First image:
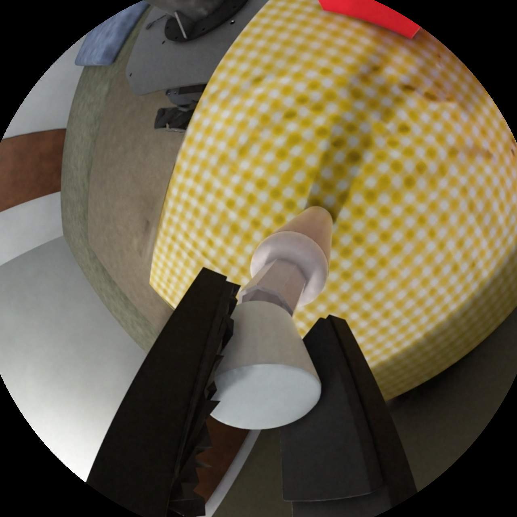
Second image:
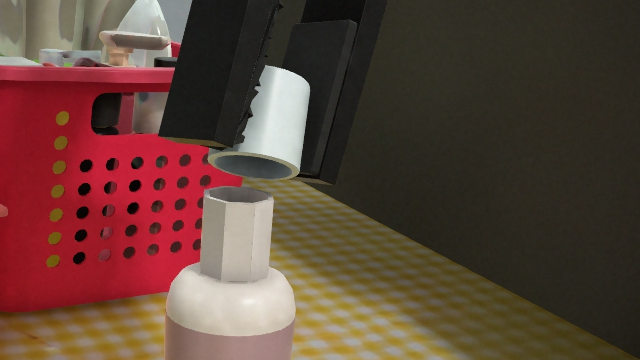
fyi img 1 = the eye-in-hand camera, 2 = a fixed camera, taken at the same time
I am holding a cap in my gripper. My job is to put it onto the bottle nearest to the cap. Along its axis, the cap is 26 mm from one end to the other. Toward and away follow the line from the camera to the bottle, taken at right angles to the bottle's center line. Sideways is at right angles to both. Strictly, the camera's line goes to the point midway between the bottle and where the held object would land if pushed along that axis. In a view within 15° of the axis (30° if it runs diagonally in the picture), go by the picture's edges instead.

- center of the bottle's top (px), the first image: [263, 312]
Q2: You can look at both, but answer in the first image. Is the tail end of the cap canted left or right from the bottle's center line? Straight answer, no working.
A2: right
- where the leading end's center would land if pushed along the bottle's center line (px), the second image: [251, 196]
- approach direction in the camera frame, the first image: [0.38, -0.37, 0.85]
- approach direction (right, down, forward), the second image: [-0.09, 0.97, 0.22]
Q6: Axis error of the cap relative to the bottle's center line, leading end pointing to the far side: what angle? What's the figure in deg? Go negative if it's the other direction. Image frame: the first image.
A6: +21
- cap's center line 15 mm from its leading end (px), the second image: [260, 116]
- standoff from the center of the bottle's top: 8.4 mm
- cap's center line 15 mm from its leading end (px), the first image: [258, 370]
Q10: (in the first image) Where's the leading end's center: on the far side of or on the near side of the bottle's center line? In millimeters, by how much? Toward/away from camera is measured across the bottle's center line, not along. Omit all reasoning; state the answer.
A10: far side, 3.0 mm
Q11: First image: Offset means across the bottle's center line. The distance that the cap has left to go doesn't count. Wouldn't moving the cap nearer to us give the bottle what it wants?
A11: Yes
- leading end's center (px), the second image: [253, 167]
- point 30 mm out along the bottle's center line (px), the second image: [246, 89]
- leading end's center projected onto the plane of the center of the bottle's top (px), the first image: [265, 320]
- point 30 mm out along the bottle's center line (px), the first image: [216, 383]
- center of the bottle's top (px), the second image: [238, 194]
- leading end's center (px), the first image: [255, 336]
